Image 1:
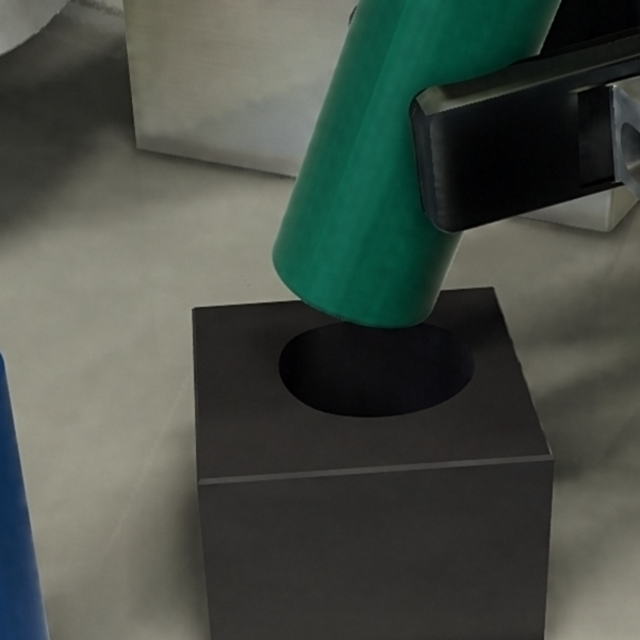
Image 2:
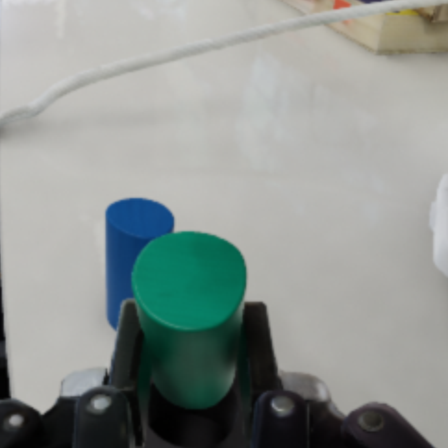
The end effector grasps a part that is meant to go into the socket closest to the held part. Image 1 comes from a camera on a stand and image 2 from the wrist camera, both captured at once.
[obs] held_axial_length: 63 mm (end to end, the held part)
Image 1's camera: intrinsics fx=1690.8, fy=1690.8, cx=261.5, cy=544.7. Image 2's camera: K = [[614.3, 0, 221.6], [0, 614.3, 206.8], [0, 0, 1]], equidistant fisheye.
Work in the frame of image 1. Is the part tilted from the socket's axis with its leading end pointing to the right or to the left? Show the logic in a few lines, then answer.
Leading end at [349, 283]
30 mm back along its center line: [415, 110]
If it were straight, that would be at [345, 101]
The difference has a component of 70.2 px to the right
At about 6.73 px/mm, that's 70.2 / 6.73 = 10.4 mm
Its rear end leans asin(10.4 / 30) = 20° that way, so its leading end points to the left
=> left
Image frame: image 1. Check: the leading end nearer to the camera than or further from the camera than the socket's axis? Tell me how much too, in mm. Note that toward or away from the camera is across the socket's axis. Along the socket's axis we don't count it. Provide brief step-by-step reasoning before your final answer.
Image 1: leading end at [349, 283], socket at [374, 364]
Image 2: leading end at [194, 369], socket at [191, 407]
Let g be the gap along the axis, d the offset away from image 1's camera, and s the offset to the right in image 1
s ≈ -3.8 mm
In image 1 it looks 13.0 mm out along the axis: 0.87 g + 0.5 d = 13.0
In image 2 it looks -0.8 mm across the axis (right is positive): 0.98 d - 0.2 s = -0.8
Solving: g = 15.9 mm, d = -1.6 mm
=> nearer, 1.6 mm
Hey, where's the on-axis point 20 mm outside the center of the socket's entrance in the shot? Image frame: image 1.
[372, 254]
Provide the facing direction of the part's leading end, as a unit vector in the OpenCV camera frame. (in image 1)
[-0.30, 0.77, 0.56]
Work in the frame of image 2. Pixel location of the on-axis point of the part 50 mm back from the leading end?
[191, 301]
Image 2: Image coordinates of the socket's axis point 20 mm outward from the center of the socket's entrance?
[196, 370]
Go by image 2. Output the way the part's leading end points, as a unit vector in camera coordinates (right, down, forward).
[-0.02, 0.58, 0.82]
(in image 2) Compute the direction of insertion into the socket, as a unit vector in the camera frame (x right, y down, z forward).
[-0.11, 0.81, 0.57]
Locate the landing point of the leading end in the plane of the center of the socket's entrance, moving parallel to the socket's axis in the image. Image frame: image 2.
[190, 398]
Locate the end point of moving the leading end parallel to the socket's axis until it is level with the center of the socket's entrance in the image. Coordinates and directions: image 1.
[351, 370]
